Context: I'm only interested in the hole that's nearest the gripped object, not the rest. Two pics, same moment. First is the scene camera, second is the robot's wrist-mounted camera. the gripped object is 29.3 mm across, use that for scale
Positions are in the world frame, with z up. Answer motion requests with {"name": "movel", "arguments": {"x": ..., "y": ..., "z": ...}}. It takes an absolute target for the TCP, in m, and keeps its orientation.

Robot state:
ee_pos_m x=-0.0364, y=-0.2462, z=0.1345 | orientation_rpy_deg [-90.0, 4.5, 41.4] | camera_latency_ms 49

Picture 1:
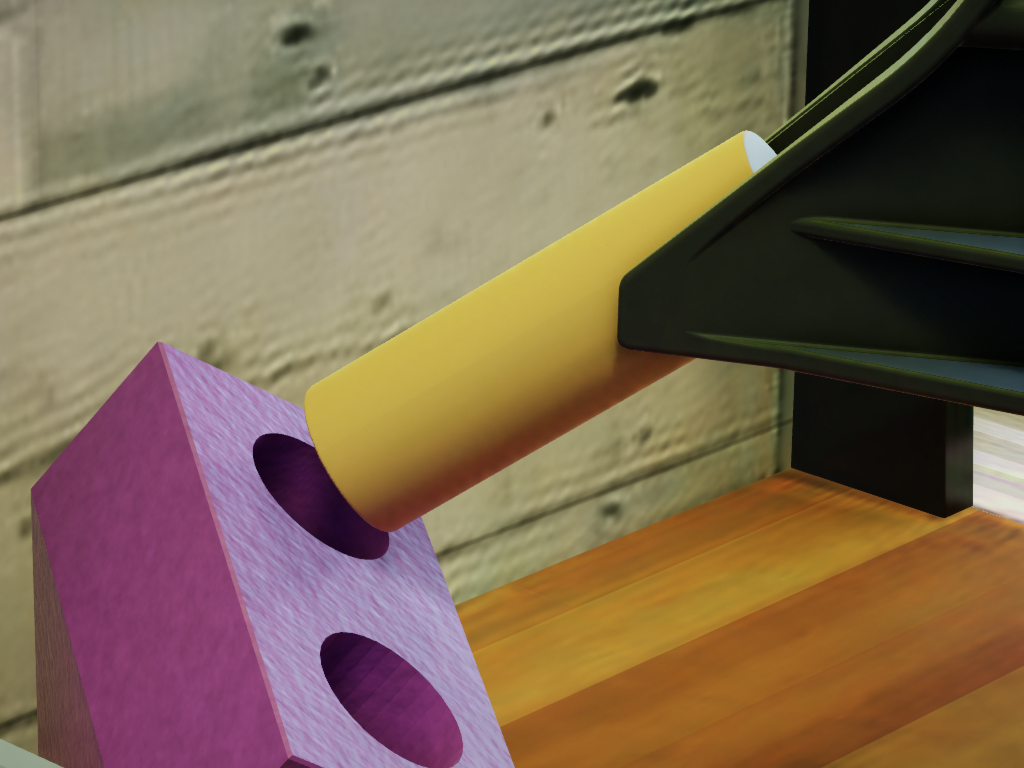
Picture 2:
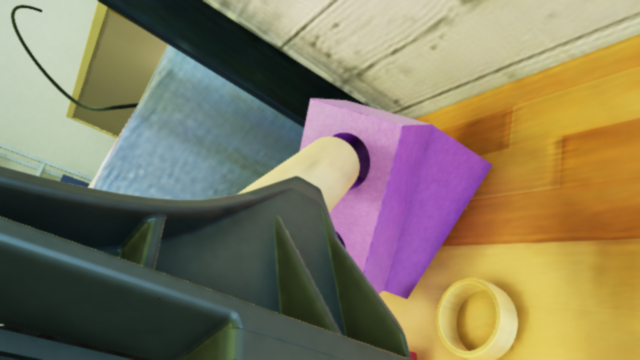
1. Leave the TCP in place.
{"name": "movel", "arguments": {"x": -0.0364, "y": -0.2462, "z": 0.1345}}
